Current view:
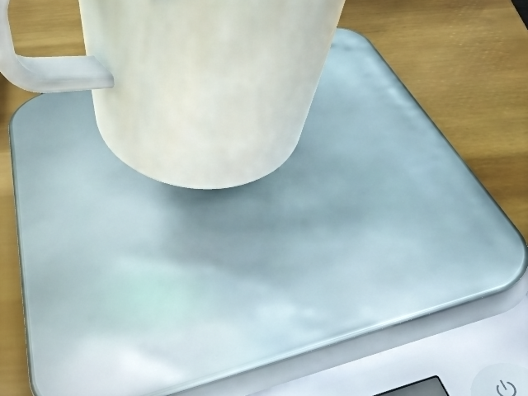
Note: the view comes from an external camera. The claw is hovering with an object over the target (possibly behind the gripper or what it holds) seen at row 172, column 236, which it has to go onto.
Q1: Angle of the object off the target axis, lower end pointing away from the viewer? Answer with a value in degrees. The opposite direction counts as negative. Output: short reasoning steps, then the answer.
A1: If it were straight, the object would be seen about 52° from end-on
It's seen about 48° from end-on
Its tail end leans 52 - 48 = 4° toward the viewer, so its lower end points away from the viewer
Answer: 4
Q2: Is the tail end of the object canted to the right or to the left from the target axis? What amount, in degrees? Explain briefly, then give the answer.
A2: Lower end at (200, 117)
30 mm back along its center line: (207, 38)
If it were straight, that would be at (186, 35)
The difference has a component of 20.5 px to the right
At about 3.51 px/mm, that's 20.5 / 3.51 = 5.8 mm
Its tail end leans asin(5.8 / 30) = 11° that way, so its lower end points to the left
Answer: right, 11°
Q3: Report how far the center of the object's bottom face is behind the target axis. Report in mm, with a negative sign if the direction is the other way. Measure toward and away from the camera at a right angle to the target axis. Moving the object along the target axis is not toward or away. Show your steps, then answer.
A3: Lower end at (200, 117), target at (236, 172)
Gap along the axis ≈ 26.3 mm
Pushed straight on, it lands at (210, 176)
Its miss has a component of 0.6 px toward the viewer
Scale that way ≈ 1.99 px/mm
Offset = 0.6 / 1.99 = 0.3 mm
Answer: -0.3
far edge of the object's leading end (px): (193, 55)
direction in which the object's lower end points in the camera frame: [-0.14, 0.66, 0.74]
